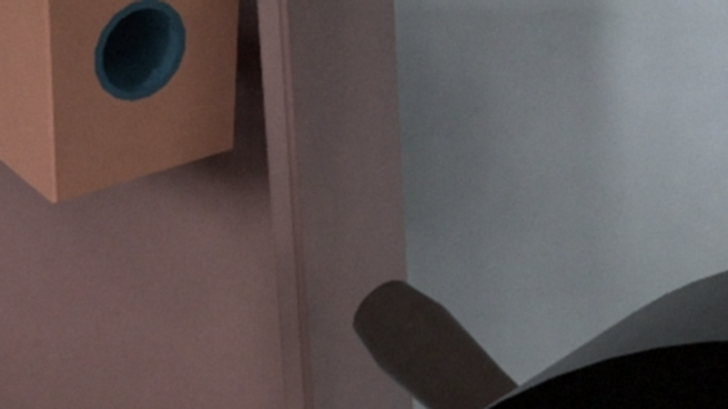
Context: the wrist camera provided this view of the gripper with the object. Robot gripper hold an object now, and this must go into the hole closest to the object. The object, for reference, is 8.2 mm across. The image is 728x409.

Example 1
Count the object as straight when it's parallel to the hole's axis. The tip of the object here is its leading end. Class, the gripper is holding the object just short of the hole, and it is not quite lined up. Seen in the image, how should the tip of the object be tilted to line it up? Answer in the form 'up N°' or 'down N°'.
down 5.8°
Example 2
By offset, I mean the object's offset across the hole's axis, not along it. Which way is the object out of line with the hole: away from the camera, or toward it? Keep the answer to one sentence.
It is out of line away from the camera.
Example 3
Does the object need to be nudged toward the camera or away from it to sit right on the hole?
Toward it
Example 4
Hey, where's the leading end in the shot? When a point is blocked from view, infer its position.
[381, 309]
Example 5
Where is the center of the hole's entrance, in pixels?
[141, 50]
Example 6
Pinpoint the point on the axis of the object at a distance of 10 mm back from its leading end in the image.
[449, 373]
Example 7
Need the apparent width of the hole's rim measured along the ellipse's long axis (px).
90
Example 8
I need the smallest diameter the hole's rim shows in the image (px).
70
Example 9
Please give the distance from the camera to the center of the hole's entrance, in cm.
16.3 cm
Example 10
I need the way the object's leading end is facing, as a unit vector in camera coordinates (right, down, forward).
[-0.64, -0.59, 0.50]
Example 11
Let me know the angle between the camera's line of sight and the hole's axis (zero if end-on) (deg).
41.3
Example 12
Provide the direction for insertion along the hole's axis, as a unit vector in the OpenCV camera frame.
[-0.69, -0.50, 0.53]
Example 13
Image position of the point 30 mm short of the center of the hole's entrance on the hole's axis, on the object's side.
[320, 174]
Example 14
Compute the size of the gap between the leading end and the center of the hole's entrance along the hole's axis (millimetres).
42.1
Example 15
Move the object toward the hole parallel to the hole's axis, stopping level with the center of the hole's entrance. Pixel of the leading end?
[127, 121]
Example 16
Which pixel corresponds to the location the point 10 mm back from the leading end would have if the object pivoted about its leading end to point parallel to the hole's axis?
[454, 363]
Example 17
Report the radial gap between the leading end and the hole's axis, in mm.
8.1
